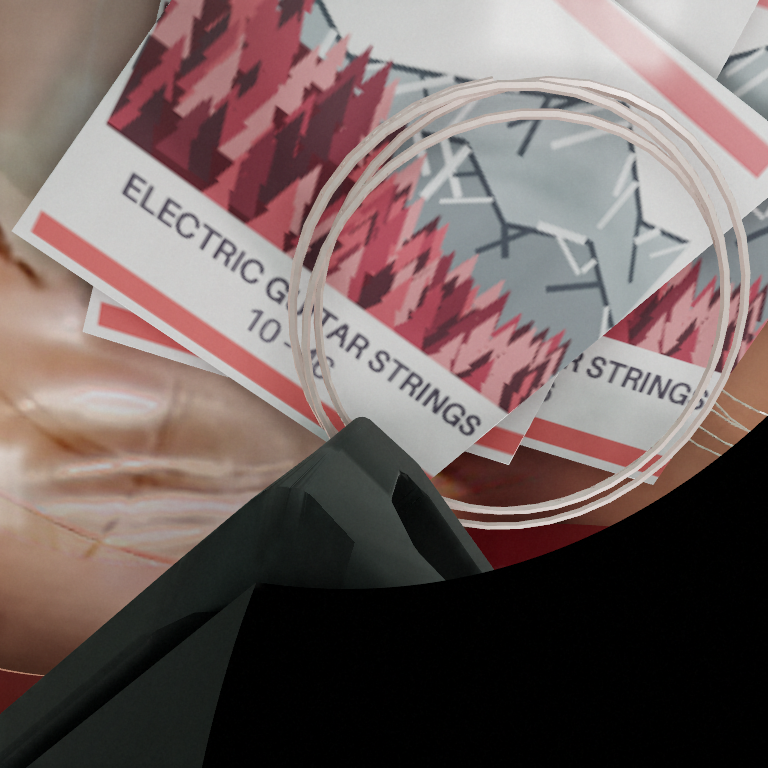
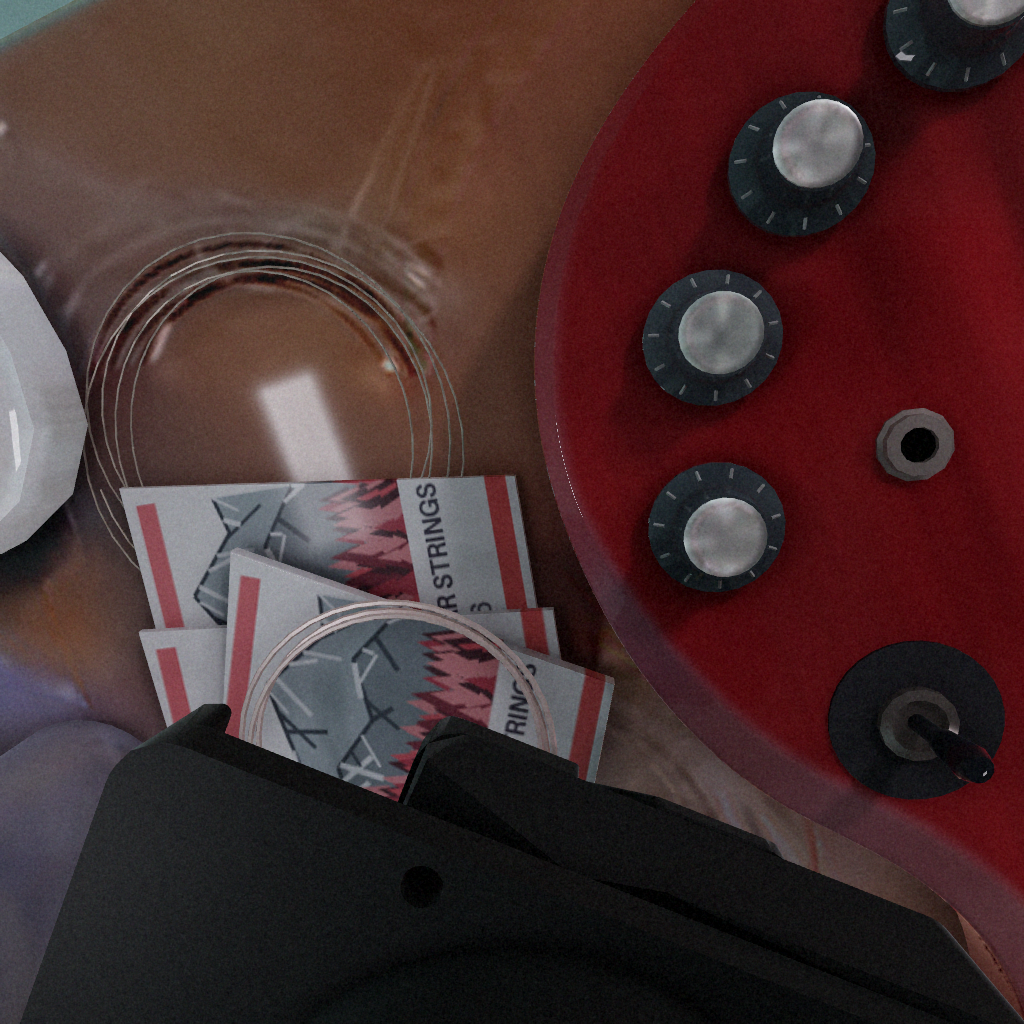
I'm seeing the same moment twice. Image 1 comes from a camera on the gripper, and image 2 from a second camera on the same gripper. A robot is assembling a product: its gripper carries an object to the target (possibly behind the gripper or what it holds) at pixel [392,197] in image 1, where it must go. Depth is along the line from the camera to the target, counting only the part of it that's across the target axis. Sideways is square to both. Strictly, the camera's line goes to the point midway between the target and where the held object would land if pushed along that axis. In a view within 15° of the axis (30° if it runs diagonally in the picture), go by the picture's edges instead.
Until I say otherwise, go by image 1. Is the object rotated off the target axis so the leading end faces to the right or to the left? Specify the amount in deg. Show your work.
Leading end at (513, 319)
10 mm back along its center line: (525, 338)
If it were straight, that would be at (524, 337)
The difference has a component of 1.7 px to the right
At about 7.29 px/mm, that's 1.7 / 7.29 = 0.2 mm
Its rear end leans asin(0.2 / 10) = 1° that way, so its leading end points to the left
Answer: left, 1°

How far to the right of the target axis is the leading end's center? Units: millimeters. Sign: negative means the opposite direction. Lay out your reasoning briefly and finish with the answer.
Leading end at (513, 319), target at (392, 197)
Gap along the axis ≈ 25.4 mm
Pushed straight on, it lands at (493, 287)
Its miss has a component of 104.3 px to the right
Scale that way ≈ 5.32 px/mm
Offset = 104.3 / 5.32 = 19.6 mm
Answer: +19.6

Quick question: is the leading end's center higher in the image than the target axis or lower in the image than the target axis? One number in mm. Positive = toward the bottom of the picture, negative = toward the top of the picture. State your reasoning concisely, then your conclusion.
Leading end at (513, 319), target at (392, 197)
Gap along the axis ≈ 25.4 mm
Pushed straight on, it lands at (493, 287)
Its miss has a component of 89.3 px toward the bottom of the picture
Scale that way ≈ 5.4 px/mm
Offset = 89.3 / 5.4 = 16.5 mm
Answer: +16.5
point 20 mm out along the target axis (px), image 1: (387, 205)
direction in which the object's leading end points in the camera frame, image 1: [0.03, -0.35, 0.93]
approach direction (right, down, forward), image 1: [0.05, -0.35, 0.94]
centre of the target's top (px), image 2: (394, 797)
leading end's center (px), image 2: (392, 752)
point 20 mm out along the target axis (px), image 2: (374, 841)
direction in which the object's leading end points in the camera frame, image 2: [0.09, -0.15, 0.98]
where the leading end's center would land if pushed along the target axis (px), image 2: (415, 705)
